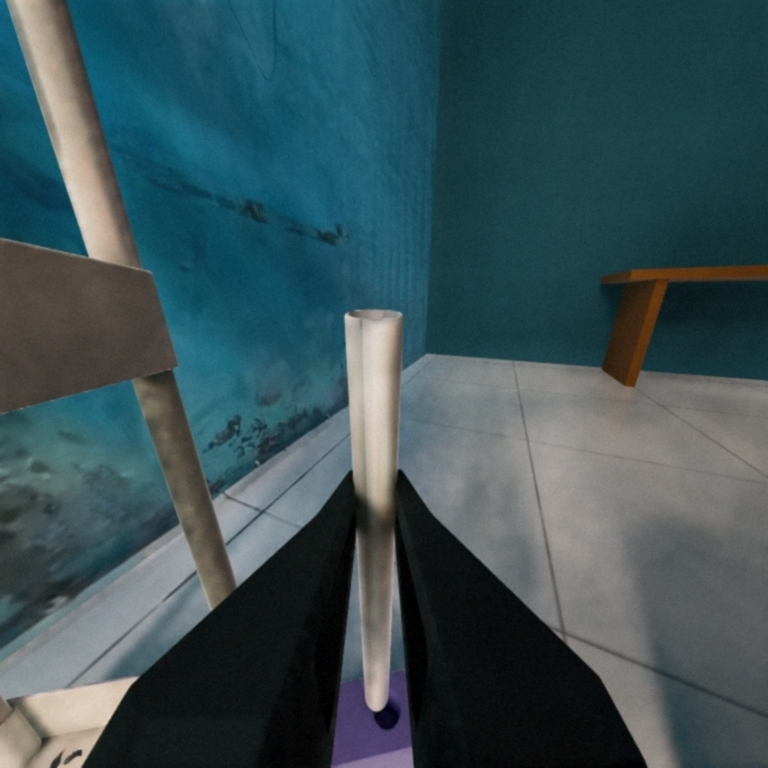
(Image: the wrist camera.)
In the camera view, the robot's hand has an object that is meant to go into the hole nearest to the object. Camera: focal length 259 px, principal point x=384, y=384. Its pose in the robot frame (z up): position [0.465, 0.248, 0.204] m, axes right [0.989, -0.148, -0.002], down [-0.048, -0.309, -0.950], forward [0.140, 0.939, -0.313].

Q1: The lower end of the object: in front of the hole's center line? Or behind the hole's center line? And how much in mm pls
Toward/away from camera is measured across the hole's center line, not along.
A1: in front, 3 mm
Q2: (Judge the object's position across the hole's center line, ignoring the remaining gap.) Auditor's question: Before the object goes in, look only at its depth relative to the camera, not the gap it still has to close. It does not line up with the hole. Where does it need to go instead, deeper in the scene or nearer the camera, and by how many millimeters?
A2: Deeper in the scene, 3 mm
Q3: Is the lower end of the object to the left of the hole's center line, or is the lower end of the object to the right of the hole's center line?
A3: left
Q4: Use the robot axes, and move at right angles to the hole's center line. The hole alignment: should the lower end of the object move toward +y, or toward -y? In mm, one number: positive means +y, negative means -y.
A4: 2
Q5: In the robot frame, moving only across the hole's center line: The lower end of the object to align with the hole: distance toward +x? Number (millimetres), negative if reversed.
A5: 7
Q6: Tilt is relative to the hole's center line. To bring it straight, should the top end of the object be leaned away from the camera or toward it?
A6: Lean it 6.5 degrees away from the camera.
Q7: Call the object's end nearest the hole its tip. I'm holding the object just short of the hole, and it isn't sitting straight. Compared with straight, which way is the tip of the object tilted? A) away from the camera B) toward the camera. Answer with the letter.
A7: A
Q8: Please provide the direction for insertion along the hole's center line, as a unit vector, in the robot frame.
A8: [0.00, 0.00, -1.00]
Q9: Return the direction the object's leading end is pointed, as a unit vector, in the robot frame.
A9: [0.01, 0.11, -0.99]
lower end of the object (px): x=376, y=693
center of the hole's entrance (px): x=386, y=707
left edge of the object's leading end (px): x=364, y=693
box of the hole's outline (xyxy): [372, 687, 400, 729]
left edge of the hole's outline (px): x=372, y=707
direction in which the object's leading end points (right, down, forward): [-0.01, 0.91, 0.42]
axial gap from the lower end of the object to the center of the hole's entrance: 25 mm
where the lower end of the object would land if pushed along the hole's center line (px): x=377, y=713
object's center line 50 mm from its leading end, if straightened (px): x=375, y=645
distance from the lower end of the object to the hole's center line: 7 mm
